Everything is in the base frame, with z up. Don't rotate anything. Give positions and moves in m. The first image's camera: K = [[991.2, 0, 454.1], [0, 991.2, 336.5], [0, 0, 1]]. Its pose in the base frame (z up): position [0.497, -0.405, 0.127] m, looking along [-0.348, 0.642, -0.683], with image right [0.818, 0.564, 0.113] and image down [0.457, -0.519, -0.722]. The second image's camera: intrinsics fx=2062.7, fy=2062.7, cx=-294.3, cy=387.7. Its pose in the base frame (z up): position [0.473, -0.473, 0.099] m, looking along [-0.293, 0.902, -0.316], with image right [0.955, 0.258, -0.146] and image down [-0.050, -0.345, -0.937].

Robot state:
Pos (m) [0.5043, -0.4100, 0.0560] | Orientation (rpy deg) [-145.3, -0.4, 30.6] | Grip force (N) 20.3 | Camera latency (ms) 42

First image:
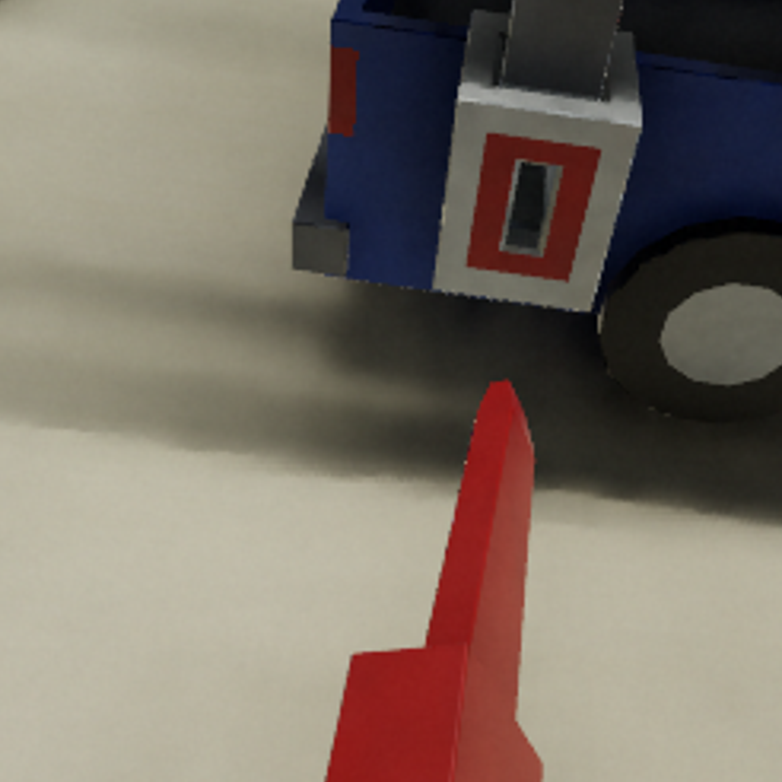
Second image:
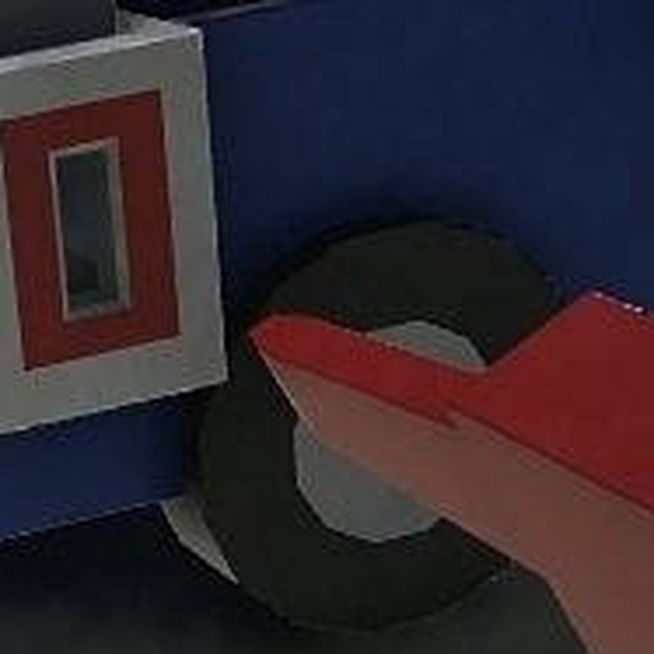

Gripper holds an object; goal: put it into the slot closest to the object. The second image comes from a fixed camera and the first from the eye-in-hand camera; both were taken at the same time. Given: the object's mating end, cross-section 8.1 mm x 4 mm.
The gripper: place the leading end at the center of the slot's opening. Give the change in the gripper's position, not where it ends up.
[-0.0147, 0.0279, 0.0019]
